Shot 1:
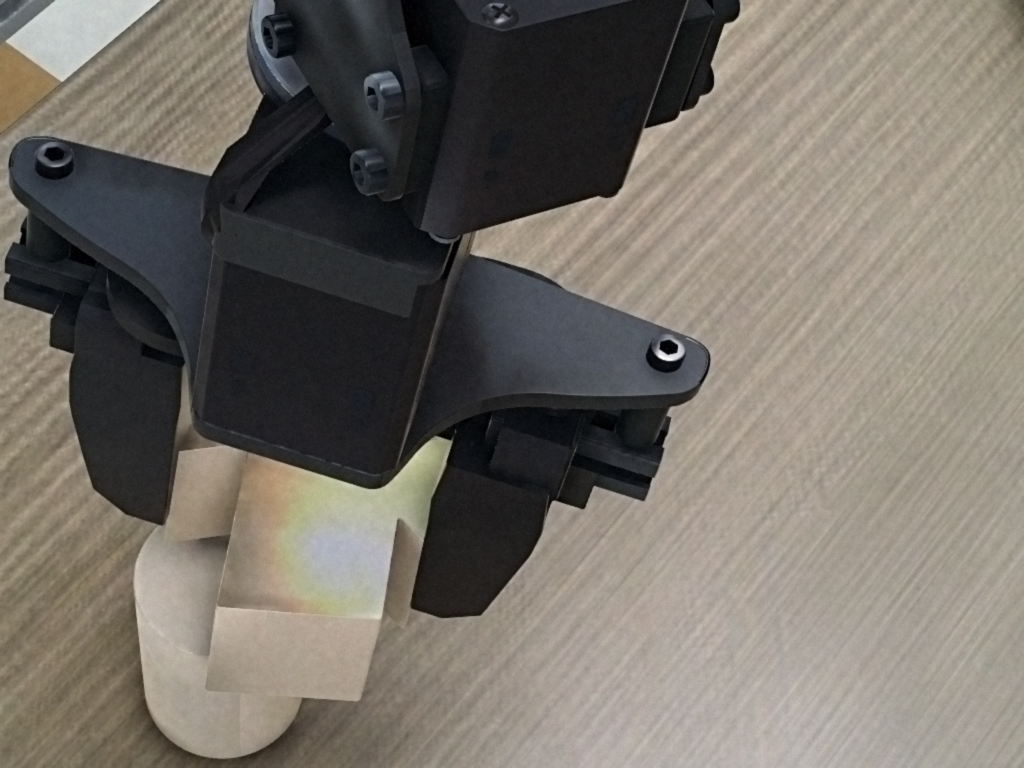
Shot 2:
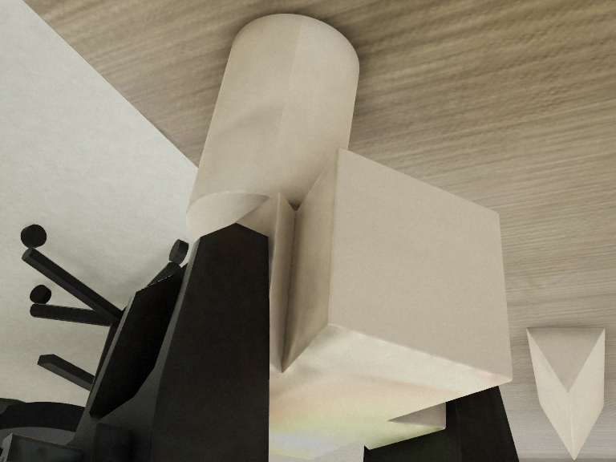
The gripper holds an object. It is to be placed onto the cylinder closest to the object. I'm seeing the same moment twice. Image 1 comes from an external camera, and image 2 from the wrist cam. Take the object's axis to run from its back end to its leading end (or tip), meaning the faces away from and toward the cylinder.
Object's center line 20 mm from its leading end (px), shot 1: [314, 476]
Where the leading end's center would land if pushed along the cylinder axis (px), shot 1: [302, 546]
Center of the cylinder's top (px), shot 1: [221, 576]
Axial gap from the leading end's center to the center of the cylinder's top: 4 mm
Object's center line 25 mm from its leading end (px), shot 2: [324, 385]
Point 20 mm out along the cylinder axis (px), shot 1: [220, 523]

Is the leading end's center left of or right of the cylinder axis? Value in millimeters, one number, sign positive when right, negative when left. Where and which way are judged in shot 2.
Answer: 15

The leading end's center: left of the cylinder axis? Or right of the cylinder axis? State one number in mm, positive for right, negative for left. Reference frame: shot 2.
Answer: 15
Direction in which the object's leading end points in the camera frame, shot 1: [-0.17, 0.54, 0.82]

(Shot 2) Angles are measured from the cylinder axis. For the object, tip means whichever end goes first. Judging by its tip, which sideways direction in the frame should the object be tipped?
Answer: Right

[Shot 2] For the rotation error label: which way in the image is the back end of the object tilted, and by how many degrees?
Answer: Right, 5°
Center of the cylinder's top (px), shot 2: [258, 235]
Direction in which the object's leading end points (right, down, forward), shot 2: [0.06, -0.85, 0.53]
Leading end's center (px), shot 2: [331, 260]
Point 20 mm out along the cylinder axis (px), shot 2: [239, 329]
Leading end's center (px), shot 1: [303, 536]

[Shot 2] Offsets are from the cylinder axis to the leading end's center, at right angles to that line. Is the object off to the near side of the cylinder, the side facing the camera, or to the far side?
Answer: near
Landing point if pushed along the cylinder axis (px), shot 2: [333, 243]

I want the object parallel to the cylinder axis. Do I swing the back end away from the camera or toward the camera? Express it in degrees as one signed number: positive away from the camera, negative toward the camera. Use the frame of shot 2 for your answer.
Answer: 1

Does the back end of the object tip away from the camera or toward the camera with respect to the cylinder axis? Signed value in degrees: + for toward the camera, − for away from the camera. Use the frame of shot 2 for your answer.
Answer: 1
